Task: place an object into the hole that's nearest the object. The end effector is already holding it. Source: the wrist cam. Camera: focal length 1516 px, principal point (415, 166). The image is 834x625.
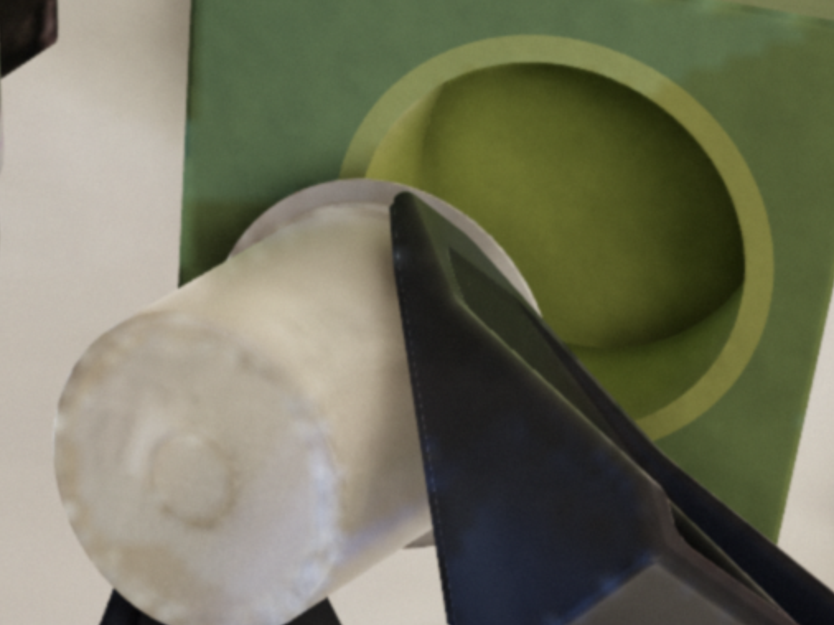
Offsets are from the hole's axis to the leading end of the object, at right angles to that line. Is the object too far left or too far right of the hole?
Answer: left
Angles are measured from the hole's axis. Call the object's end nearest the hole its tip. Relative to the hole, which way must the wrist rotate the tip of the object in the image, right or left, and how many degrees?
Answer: Left, 6 degrees
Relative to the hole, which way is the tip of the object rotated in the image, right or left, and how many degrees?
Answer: Right, 6 degrees
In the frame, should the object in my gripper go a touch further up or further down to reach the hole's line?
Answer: up
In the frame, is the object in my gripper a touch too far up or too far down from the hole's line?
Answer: down
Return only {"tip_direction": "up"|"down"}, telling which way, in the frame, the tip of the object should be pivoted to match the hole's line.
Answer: {"tip_direction": "up"}
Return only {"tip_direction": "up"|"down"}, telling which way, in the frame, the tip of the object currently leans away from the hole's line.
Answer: {"tip_direction": "down"}
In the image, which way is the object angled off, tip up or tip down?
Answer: Tip down
